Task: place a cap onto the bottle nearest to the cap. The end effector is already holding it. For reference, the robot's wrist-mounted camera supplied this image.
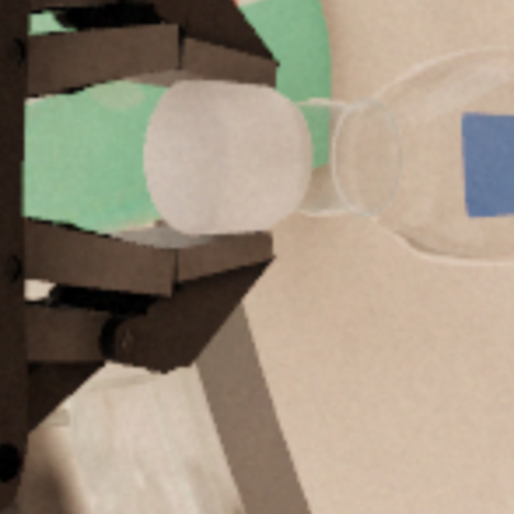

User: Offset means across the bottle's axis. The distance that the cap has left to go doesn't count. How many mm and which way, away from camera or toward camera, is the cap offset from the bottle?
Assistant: 2.7 mm away from the camera.
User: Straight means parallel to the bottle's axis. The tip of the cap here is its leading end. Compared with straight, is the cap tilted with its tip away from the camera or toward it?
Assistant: It's tilted with its tip away from the camera.
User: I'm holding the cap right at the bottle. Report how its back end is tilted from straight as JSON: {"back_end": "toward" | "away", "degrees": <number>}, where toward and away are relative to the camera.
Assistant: {"back_end": "toward", "degrees": 15}
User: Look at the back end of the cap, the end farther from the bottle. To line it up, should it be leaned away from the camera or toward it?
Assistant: Away
